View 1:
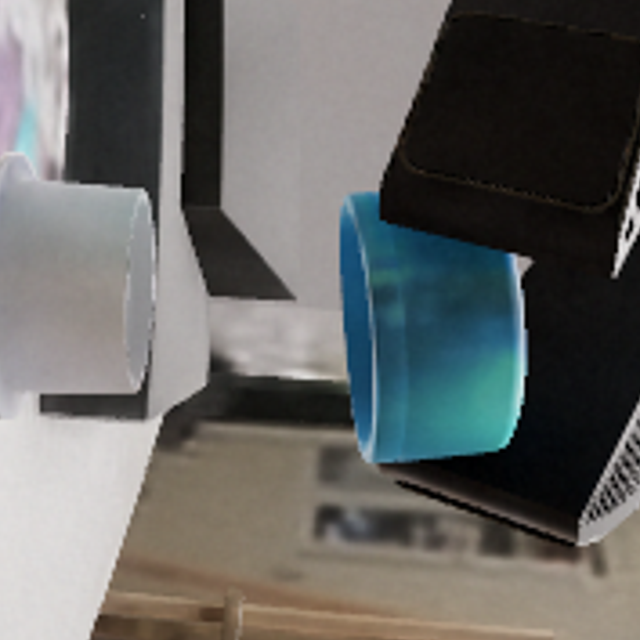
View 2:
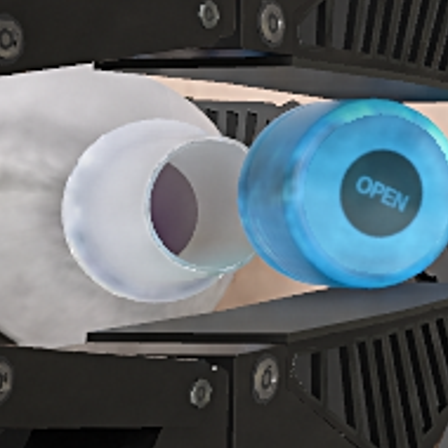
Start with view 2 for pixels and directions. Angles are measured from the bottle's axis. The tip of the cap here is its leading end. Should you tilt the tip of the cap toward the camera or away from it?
toward
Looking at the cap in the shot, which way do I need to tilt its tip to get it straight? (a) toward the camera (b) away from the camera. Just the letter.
a
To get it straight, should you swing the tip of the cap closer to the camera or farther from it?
closer
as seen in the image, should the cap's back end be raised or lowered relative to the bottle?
it should be raised.
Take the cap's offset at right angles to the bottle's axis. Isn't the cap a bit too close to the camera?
No
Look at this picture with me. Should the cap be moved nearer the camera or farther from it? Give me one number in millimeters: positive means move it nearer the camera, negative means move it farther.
+5.1 mm
